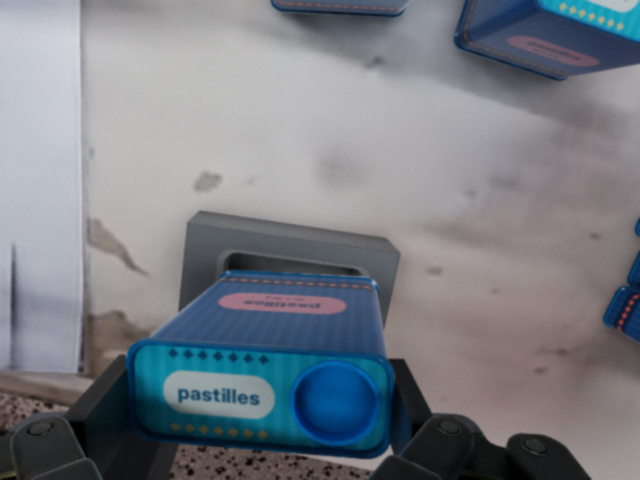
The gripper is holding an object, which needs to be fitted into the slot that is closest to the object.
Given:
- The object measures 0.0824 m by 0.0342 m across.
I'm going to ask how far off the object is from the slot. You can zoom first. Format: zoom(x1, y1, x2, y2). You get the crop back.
zoom(170, 170, 480, 480)
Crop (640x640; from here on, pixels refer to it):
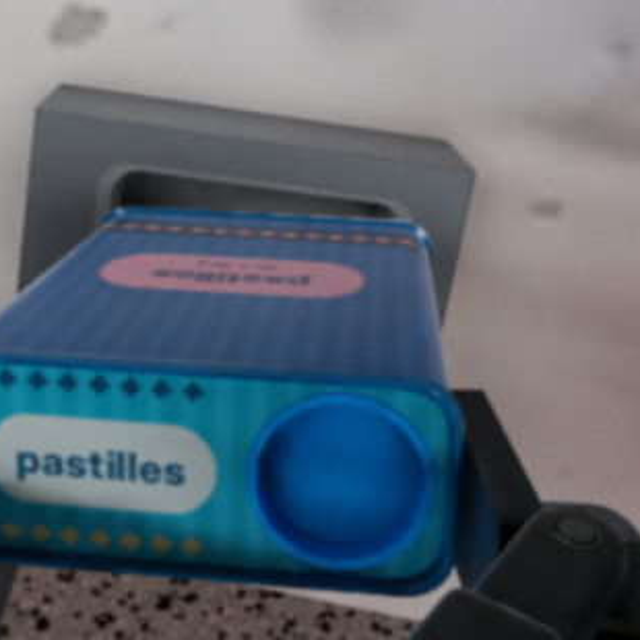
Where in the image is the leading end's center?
(263, 279)
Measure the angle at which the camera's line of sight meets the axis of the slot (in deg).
21
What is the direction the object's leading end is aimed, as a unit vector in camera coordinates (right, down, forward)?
[0.08, -0.16, 0.98]
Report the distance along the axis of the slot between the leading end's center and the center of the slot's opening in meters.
0.040 m
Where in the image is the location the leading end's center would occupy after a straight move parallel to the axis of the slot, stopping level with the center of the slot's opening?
(258, 226)
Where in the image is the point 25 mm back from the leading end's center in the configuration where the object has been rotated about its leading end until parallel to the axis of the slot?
(266, 322)
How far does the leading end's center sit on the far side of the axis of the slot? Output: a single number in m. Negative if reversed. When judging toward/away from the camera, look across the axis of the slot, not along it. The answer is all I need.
-0.006
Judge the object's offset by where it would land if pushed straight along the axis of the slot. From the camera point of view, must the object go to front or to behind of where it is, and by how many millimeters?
To behind, 6 mm
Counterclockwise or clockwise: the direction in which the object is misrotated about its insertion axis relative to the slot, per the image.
counterclockwise
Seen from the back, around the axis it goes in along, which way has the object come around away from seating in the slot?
Counterclockwise
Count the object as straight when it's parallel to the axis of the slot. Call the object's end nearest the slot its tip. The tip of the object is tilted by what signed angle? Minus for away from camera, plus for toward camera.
-5°
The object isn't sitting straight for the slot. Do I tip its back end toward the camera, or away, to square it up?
Away
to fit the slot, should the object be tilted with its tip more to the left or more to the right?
left
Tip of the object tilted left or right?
Right
